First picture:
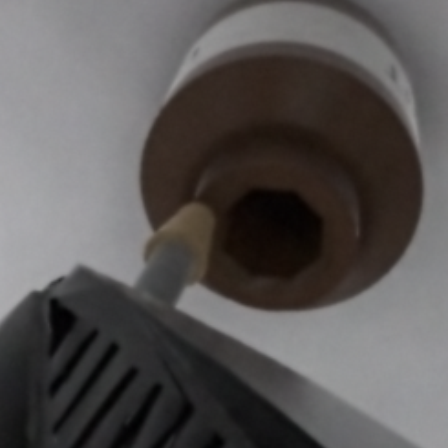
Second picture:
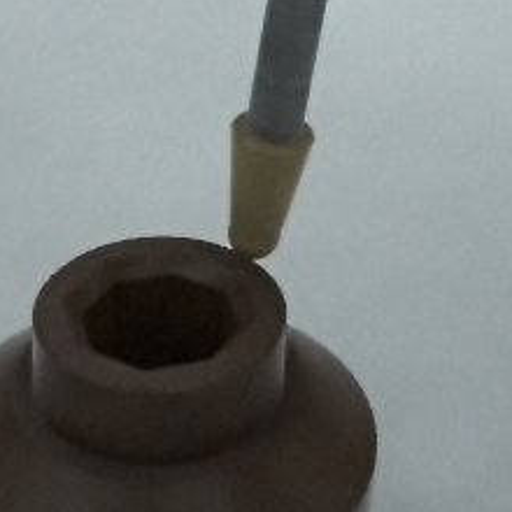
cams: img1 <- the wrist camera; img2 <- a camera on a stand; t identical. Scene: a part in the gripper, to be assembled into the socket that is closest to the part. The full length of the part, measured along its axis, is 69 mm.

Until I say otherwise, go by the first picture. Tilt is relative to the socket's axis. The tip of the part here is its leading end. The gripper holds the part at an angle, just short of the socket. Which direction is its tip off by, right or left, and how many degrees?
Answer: Right, 4 degrees
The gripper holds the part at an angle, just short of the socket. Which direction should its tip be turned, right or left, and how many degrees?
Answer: Left, 4 degrees
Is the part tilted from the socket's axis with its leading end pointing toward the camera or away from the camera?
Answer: Away
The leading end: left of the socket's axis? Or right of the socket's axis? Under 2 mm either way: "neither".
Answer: Left
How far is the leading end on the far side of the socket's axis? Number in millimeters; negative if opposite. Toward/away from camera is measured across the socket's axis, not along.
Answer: -1.8
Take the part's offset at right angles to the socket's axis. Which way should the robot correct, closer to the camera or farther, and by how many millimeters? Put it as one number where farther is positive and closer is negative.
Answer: +1.8 mm
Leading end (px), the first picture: (199, 214)
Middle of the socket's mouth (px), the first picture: (271, 240)
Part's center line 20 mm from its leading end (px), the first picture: (159, 286)
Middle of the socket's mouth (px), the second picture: (161, 307)
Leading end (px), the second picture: (250, 254)
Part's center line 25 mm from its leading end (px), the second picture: (295, 11)
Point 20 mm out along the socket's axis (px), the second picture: (166, 109)
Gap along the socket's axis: 1.5 mm
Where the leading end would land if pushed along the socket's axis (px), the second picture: (249, 268)
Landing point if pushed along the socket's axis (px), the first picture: (201, 209)
